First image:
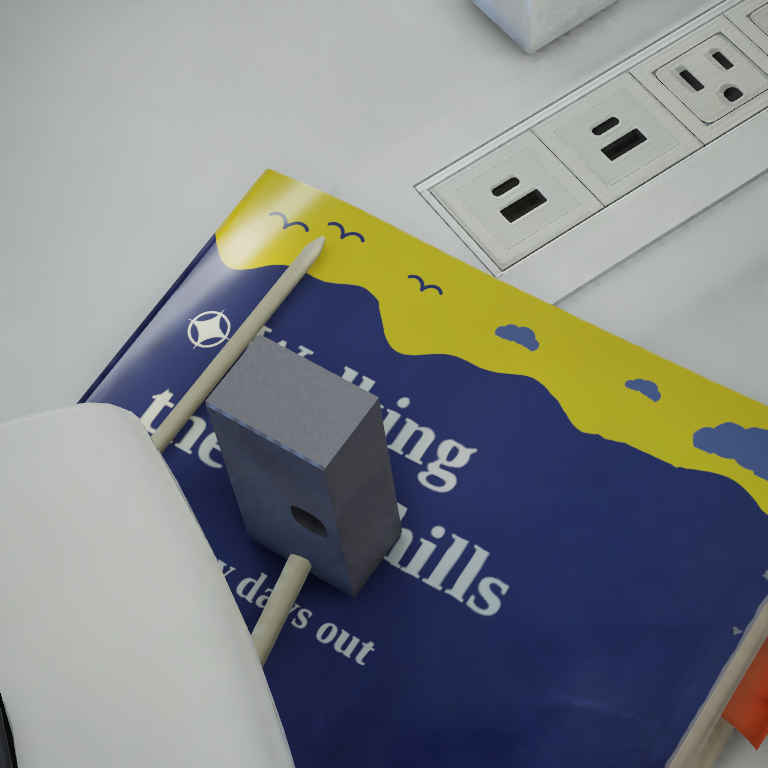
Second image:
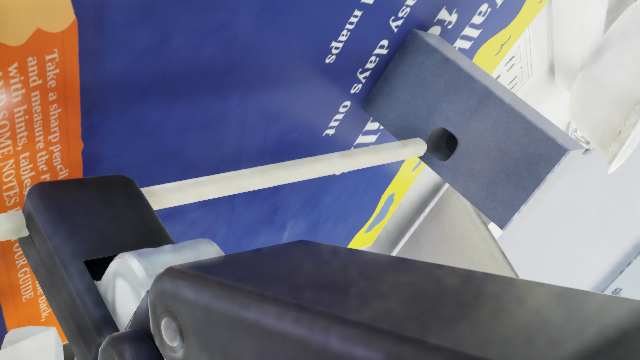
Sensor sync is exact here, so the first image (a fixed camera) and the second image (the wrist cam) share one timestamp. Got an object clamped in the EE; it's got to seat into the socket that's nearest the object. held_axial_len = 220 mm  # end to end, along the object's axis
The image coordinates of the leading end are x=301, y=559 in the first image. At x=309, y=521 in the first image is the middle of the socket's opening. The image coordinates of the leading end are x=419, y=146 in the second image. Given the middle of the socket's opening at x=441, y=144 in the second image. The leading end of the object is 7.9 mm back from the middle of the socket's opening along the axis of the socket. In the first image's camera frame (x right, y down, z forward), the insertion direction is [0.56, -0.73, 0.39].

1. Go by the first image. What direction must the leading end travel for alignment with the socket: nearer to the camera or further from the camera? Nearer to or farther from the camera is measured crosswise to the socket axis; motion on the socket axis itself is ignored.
nearer
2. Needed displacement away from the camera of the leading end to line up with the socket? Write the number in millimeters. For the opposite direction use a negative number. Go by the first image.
-1.5
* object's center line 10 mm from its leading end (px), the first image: x=282, y=598
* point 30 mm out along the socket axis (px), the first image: x=232, y=623
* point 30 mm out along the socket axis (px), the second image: x=400, y=147
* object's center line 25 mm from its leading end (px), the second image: x=371, y=156
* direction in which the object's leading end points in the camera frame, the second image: [0.67, -0.14, 0.73]
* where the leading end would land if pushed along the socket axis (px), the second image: x=429, y=145
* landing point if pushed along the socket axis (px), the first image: x=321, y=533
